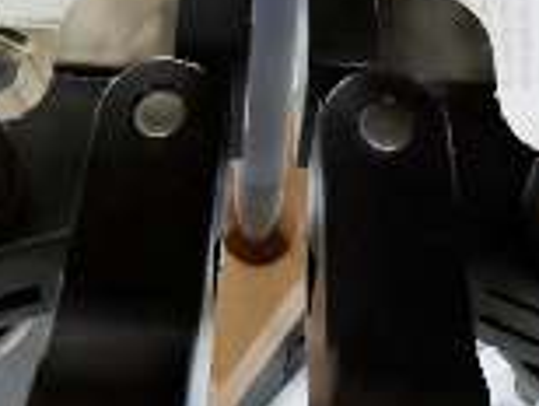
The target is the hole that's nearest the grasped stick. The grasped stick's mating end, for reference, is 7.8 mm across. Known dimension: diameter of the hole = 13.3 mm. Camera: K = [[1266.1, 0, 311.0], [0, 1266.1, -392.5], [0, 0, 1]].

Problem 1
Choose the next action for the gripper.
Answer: It's lined up and straight, so push it straight in.
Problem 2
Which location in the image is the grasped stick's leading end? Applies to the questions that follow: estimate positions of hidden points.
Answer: [256, 227]
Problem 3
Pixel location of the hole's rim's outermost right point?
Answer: [296, 230]
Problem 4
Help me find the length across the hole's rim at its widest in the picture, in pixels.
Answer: 77 px
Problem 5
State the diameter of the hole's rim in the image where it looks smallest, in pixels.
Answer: 76 px
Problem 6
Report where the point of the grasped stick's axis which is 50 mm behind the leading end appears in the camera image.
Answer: [267, 65]
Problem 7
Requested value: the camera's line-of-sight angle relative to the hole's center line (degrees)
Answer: 24°
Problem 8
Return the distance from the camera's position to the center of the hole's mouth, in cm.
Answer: 24.6 cm
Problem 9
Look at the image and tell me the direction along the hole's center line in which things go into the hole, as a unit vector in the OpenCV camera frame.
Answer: [-0.07, 0.77, 0.64]
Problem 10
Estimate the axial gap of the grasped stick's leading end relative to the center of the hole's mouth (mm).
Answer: 3.2 mm
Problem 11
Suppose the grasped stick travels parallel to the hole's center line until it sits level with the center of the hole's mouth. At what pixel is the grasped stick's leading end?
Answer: [255, 235]
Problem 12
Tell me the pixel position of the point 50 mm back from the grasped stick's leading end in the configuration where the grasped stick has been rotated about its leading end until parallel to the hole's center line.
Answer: [269, 72]
